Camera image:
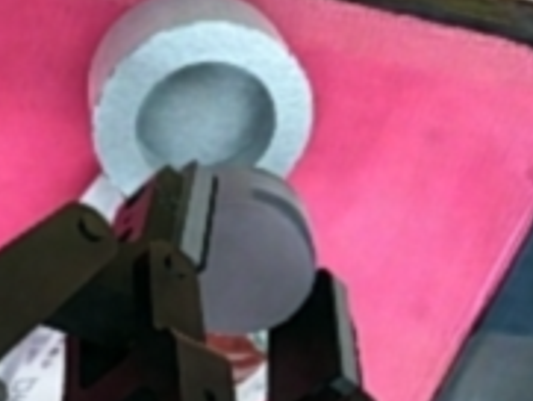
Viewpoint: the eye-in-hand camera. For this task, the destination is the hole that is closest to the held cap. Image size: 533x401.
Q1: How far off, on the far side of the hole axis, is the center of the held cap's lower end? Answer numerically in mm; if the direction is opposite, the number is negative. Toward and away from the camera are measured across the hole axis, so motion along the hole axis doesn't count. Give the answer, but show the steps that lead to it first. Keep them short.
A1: Leading end at (234, 231), hole at (207, 126)
Gap along the axis ≈ 30.5 mm
Pushed straight in, it lands at (213, 170)
Its miss has a component of 43.2 px farther from the camera
Scale that way ≈ 2.93 px/mm
Offset = 43.2 / 2.93 = 14.7 mm
So: 14.7
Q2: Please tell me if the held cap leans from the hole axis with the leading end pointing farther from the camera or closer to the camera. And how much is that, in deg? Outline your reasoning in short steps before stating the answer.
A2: If it were straight, the held cap would be seen about 38° from end-on
It's seen about 30° from end-on
Its back end leans 38 - 30 = 8° closer to the camera, so its leading end points farther from the camera
So: 8 degrees farther
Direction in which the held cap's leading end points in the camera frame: [-0.11, -0.41, 0.91]
